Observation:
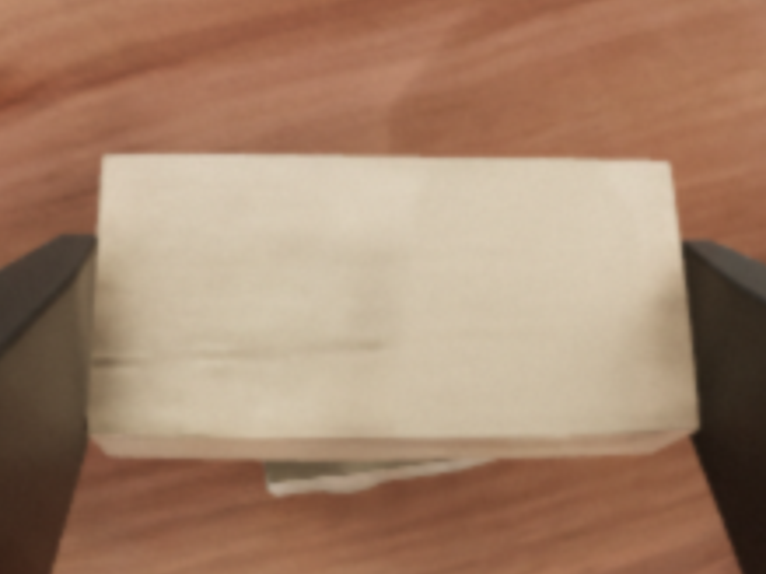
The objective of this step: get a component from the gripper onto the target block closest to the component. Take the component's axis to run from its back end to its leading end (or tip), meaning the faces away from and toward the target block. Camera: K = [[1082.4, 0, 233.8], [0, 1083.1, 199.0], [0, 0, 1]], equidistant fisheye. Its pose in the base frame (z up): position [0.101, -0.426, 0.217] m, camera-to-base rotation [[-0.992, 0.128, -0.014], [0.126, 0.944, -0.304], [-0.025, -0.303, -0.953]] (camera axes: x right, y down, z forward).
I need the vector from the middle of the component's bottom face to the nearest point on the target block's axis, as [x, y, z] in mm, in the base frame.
[0.1, 0.7, 0.0]
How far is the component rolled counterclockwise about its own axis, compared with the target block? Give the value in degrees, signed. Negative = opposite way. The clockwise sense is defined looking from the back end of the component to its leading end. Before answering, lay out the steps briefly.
Across its leading end, its midline runs from [112, 326] to [644, 327]
Matched to the target block, that would run from [113, 365] to [638, 291]
So it's rolled about 8° clockwise
Answer: -8
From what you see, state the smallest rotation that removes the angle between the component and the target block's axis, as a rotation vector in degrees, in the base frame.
[-4, 0, 0]
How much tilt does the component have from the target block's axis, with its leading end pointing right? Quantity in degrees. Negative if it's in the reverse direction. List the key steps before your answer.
Leading end at [385, 330]
10 mm back along its center line: [395, 304]
If it were straight, that would be at [396, 311]
The difference has a component of 0.1 px left
At about 9.75 px/mm, that's 0.1 / 9.75 = 0.0 mm
Its back end leans asin(0.0 / 10) = 0° that way
Answer: 0
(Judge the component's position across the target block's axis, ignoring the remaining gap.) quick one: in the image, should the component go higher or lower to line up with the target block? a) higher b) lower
b
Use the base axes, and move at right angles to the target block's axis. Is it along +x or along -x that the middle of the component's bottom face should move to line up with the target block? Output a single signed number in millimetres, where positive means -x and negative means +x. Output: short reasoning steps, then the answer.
Move right ≈ 0.0 mm, along [-0.99, 0.13, 0.00]
Move down in the image ≈ 0.7 mm, along [0.13, 0.99, 0.00]
x: 0.0 × -0.99 + 0.7 × 0.13 = 0.1 mm
Answer: -0.1
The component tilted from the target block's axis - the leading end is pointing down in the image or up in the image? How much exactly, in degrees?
down, 4°
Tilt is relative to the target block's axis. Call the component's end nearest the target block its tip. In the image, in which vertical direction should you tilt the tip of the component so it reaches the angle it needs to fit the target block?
Up
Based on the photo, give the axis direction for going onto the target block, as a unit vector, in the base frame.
[0.00, 0.00, -1.00]
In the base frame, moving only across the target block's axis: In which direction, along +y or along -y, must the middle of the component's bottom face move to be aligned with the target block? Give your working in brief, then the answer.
Move right ≈ 0.0 mm, along [-0.99, 0.13, 0.00]
Move down in the image ≈ 0.7 mm, along [0.13, 0.99, 0.00]
y: 0.0 × 0.13 + 0.7 × 0.99 = 0.7 mm
Answer: +y
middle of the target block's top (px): [384, 338]
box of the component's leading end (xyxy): [105, 204, 654, 457]
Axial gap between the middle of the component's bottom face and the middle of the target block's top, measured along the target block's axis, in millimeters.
Can't tell exactly from nearly end-on: probably 0 to 13 mm. A look from the side would help.
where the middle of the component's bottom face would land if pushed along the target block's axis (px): [384, 332]
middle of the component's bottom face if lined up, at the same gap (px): [385, 336]
